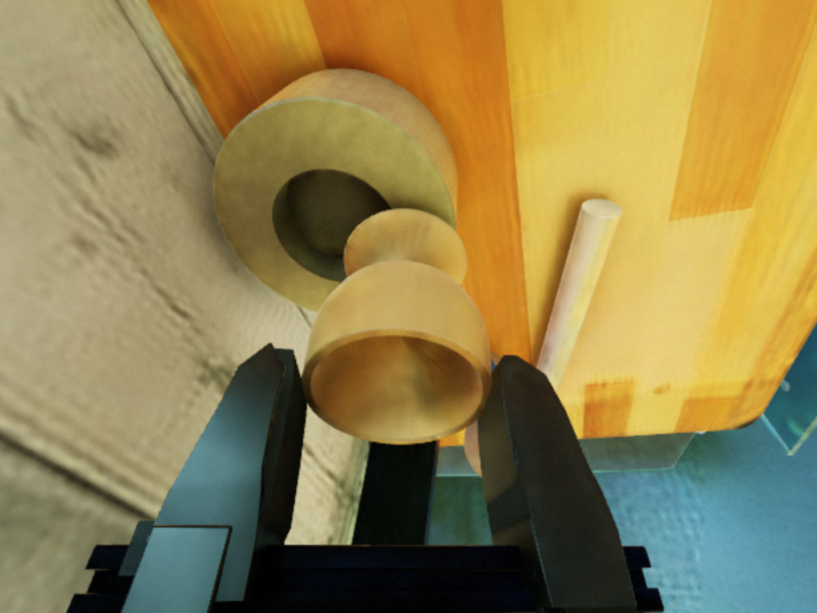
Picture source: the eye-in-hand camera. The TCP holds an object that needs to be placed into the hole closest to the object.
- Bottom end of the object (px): (405, 262)
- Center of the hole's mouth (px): (336, 232)
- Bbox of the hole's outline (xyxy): [272, 169, 398, 282]
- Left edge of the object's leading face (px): (346, 244)
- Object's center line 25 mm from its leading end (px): (402, 308)
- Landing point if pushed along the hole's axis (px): (406, 257)

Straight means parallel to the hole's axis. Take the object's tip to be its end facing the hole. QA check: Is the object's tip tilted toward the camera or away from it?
The tip is tilted 2° away from the camera.

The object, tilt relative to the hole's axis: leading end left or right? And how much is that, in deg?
4 deg left

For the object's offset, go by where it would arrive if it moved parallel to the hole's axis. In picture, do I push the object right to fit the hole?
No

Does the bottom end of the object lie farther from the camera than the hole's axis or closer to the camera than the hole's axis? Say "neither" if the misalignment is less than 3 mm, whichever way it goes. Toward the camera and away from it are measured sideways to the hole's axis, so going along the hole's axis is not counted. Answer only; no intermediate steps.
neither
